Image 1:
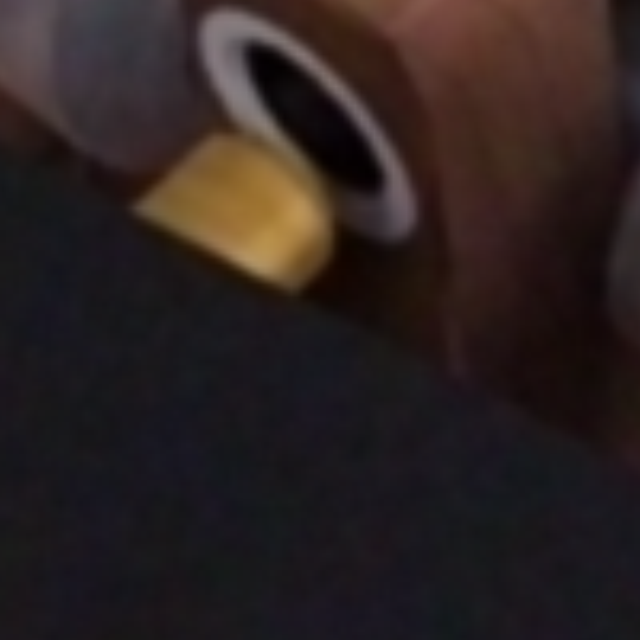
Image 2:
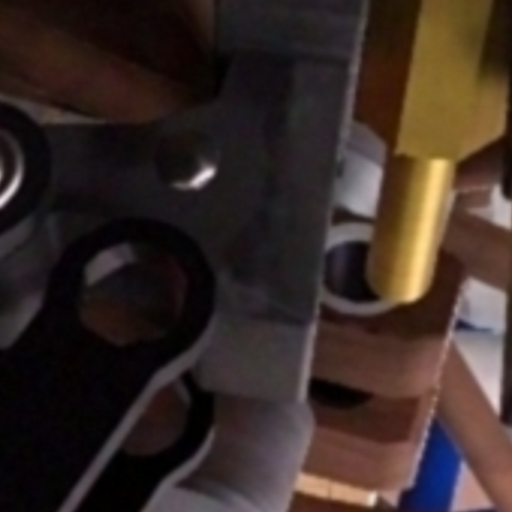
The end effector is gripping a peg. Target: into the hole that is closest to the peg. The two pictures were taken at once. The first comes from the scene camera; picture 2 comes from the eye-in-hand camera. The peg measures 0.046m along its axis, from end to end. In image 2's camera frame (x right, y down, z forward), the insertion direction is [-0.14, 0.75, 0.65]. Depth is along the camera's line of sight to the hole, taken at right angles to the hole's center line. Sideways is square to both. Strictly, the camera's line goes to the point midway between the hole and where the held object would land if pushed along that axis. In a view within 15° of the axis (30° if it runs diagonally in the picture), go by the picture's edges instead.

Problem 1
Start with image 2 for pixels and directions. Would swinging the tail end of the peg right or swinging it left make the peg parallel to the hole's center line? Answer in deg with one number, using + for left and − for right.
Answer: 1.1
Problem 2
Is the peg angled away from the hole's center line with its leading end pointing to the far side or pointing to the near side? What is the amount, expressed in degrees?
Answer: far side, 1.6°
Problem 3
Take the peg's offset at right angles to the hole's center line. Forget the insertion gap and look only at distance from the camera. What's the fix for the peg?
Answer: Move it away from the camera.
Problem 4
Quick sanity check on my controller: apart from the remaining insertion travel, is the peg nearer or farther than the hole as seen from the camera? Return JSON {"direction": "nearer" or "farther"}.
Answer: {"direction": "nearer"}
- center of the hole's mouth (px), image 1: (309, 124)
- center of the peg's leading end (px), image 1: (289, 179)
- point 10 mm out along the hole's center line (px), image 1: (70, 343)
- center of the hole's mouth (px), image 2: (359, 268)
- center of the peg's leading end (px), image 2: (397, 282)
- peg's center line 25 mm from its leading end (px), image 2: (440, 53)
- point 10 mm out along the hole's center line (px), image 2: (370, 184)
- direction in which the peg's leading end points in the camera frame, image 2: [-0.16, 0.73, 0.67]
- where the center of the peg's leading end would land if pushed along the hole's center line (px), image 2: (393, 307)
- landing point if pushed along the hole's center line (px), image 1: (364, 110)
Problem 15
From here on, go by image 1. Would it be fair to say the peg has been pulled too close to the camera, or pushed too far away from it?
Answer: pulled
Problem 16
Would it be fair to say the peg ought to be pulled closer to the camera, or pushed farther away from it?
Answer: pushed
